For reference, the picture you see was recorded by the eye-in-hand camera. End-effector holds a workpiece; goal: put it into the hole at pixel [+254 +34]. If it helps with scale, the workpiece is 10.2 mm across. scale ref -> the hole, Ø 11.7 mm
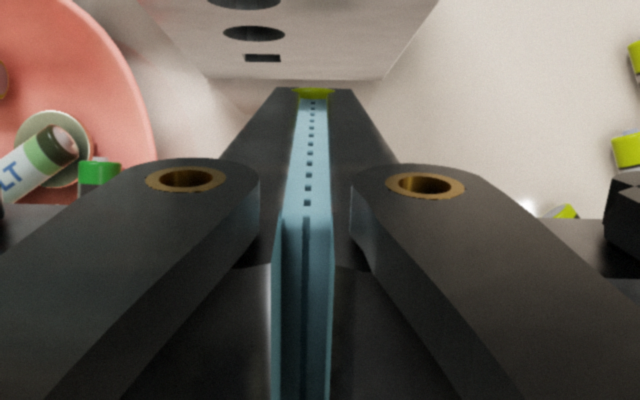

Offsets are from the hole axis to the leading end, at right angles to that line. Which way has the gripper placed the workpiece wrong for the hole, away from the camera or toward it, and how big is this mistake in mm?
Toward the camera, 4.4 mm.

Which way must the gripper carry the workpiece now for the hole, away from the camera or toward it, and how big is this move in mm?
Away from the camera, 4.4 mm.

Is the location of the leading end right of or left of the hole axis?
Right

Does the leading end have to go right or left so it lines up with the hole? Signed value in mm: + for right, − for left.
-11.0

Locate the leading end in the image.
(312, 91)

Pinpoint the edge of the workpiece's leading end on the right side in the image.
(340, 92)

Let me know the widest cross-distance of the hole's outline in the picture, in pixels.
63 px

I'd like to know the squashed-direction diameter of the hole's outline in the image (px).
16 px

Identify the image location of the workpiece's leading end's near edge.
(314, 86)

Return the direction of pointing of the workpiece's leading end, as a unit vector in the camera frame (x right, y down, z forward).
[0.01, -1.00, 0.00]

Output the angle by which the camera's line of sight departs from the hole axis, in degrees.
75.9°

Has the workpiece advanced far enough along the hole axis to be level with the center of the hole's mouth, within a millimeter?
No

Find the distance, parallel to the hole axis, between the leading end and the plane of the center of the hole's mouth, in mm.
11.4 mm

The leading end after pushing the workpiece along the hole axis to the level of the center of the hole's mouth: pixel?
(313, 29)
